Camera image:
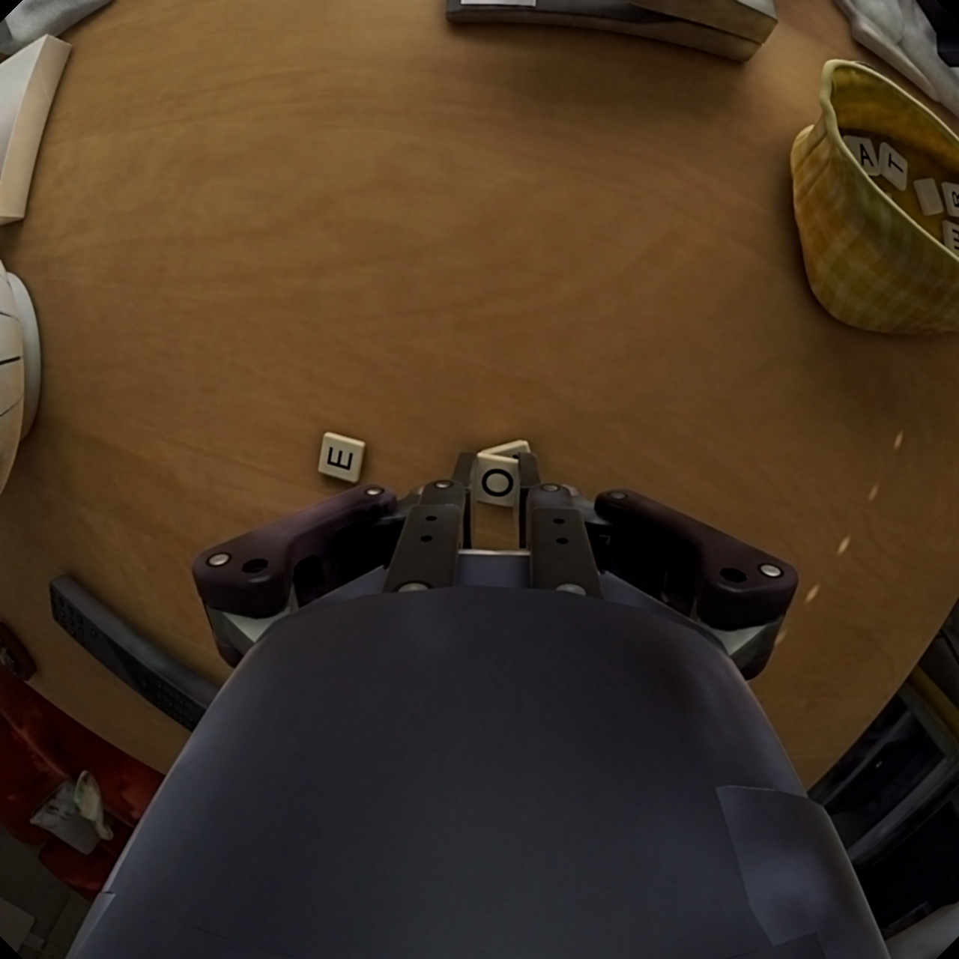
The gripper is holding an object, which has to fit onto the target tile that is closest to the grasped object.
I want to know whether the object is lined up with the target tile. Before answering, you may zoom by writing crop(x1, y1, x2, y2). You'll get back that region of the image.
crop(430, 400, 560, 530)
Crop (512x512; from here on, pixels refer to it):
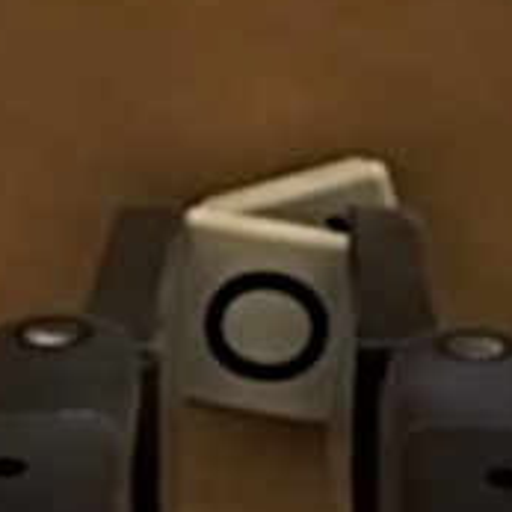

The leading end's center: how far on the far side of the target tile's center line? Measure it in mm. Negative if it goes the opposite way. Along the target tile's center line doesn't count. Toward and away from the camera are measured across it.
0

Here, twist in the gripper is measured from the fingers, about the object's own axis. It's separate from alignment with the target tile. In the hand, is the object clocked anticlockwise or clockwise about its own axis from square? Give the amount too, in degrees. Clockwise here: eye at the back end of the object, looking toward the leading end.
Clockwise, 9°

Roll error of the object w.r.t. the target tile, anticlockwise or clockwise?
Clockwise

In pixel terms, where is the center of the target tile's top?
(319, 274)

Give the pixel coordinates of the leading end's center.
(266, 314)

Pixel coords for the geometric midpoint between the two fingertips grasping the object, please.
(267, 311)

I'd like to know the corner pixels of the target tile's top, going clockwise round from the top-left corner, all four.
(205, 214), (384, 164), (431, 334), (257, 380)

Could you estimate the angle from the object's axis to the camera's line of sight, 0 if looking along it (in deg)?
16°

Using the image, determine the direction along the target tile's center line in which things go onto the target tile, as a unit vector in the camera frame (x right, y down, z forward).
[0.05, -0.34, 0.94]

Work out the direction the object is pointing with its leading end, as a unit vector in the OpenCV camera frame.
[0.05, -0.27, 0.96]

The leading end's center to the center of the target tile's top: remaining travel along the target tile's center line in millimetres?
13 mm

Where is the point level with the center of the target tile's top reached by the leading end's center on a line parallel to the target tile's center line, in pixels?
(267, 272)
